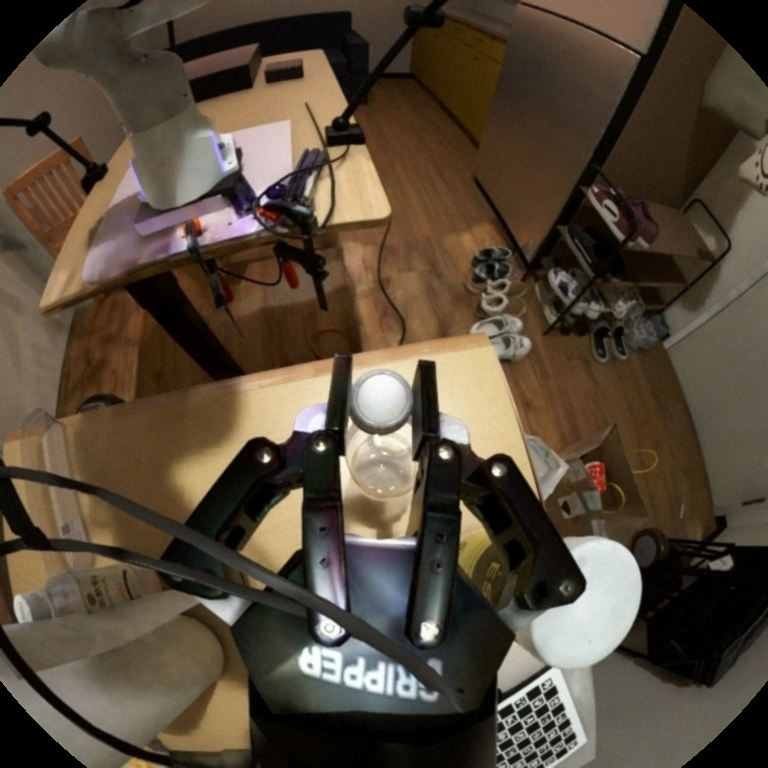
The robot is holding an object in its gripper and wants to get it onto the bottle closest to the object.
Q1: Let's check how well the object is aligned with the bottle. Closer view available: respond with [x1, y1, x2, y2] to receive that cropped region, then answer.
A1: [330, 340, 460, 470]
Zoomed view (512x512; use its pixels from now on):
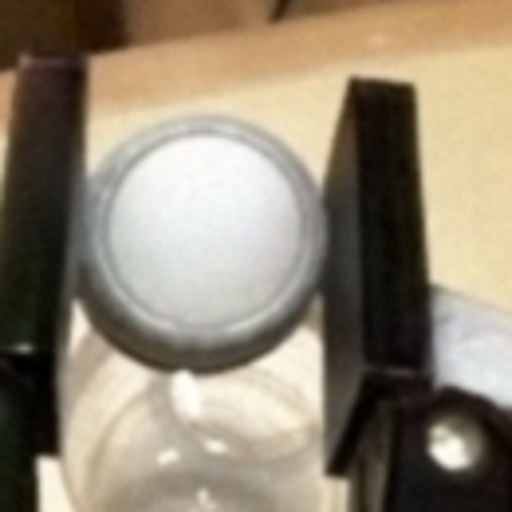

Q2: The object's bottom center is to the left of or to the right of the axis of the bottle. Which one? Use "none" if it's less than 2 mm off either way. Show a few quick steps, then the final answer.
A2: Bottom at x=198, y=247, bottle at x=260, y=362
Gap along the axis ≈ 35.5 mm
Pushed straight on, it lands at x=188, y=324
Its miss has a component of 71.9 px to the left
Scale that way ≈ 7.17 px/mm
Offset = 71.9 / 7.17 = 10.0 mm
Answer: Left

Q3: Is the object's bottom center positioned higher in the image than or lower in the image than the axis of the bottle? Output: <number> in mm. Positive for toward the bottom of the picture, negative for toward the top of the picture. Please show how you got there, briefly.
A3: Bottom at x=198, y=247, bottle at x=260, y=362
Gap along the axis ≈ 35.5 mm
Pushed straight on, it lands at x=188, y=324
Its miss has a component of 37.4 px toward the top of the picture
Scale that way ≈ 6.97 px/mm
Offset = 37.4 / 6.97 = 5.4 mm
Answer: -5.4
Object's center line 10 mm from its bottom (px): x=203, y=232
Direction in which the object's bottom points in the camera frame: [-0.07, 0.21, 0.97]
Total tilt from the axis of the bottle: 8°
